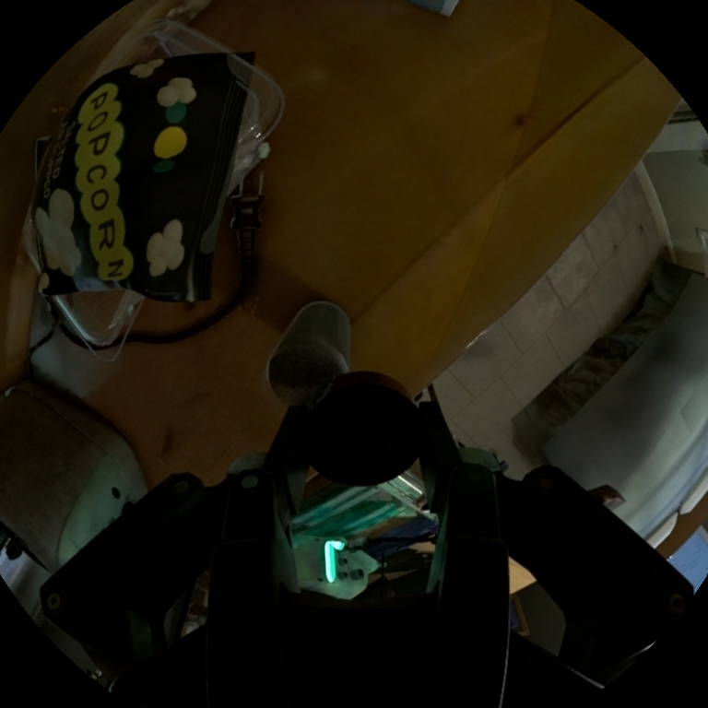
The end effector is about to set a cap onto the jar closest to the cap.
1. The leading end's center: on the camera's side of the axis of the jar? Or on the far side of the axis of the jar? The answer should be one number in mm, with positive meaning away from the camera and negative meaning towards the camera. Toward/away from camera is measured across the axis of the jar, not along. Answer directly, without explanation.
0.3
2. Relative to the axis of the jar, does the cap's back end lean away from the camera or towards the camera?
towards
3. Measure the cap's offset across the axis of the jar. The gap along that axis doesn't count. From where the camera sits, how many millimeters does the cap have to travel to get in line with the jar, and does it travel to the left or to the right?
25.6 mm, to the left
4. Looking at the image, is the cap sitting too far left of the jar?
No
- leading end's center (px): [361, 423]
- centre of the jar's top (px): [306, 380]
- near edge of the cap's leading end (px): [370, 370]
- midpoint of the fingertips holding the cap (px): [363, 423]
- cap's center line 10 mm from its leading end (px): [363, 438]
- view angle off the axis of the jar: 29°
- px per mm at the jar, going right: 2.1
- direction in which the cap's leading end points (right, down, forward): [-0.04, -0.31, 0.95]
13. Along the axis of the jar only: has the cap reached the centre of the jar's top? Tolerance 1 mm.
no
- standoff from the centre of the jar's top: 29.1 mm
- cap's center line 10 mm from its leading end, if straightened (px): [362, 440]
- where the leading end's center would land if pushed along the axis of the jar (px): [359, 387]
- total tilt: 5°
